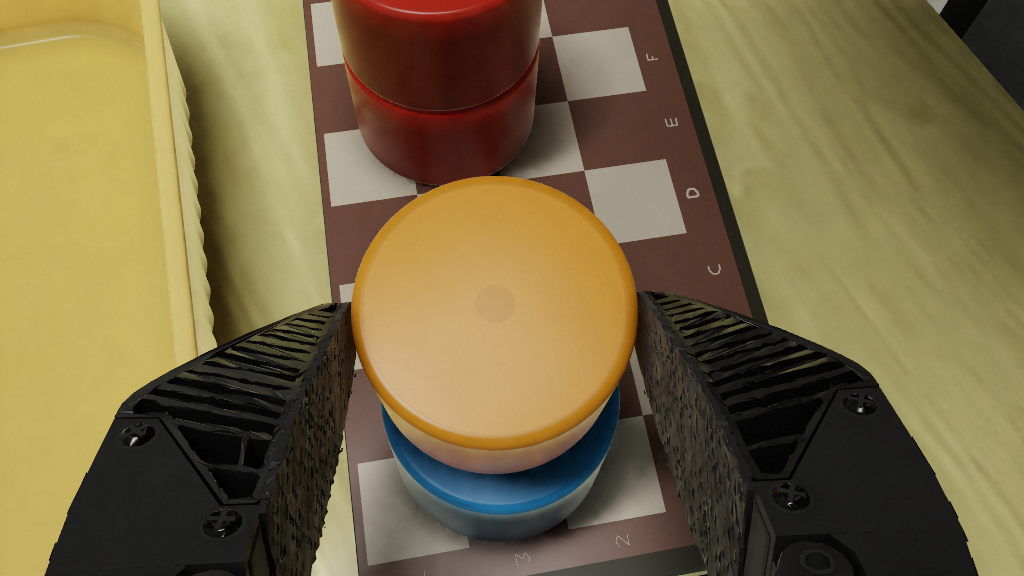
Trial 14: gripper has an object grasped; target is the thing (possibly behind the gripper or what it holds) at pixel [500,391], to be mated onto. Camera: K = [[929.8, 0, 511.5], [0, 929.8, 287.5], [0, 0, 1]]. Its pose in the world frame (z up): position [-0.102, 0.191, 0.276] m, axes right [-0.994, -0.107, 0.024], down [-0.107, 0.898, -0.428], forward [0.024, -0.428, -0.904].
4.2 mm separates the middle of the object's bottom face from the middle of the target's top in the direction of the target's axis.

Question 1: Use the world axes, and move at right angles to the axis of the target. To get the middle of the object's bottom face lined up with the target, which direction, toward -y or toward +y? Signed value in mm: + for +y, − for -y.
7.2

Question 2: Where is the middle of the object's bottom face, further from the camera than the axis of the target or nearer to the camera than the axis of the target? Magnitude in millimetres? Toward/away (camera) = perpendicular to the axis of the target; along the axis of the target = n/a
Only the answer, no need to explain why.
further, 7.4 mm

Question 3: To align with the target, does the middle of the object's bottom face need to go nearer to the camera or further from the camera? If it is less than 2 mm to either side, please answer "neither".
nearer

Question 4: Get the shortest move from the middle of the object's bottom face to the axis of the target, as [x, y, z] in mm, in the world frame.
[-2.3, 7.2, 0.0]

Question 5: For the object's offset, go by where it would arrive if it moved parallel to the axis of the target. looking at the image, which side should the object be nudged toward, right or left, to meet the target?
right

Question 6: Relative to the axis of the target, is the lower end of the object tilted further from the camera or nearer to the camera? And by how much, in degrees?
further, 6°

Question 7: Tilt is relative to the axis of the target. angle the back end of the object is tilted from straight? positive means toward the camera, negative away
+6°

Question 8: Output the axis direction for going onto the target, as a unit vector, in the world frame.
[0.00, 0.00, -1.00]

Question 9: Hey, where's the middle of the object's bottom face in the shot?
(494, 353)

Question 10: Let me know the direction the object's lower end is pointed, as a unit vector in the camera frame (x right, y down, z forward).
[-0.02, 0.32, 0.95]

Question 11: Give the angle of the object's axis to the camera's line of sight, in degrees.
15°

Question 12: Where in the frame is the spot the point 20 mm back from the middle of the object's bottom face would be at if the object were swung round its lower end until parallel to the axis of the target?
(495, 318)

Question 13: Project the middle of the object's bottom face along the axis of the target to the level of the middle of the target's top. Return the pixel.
(494, 360)

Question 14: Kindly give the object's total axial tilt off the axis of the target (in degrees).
6°
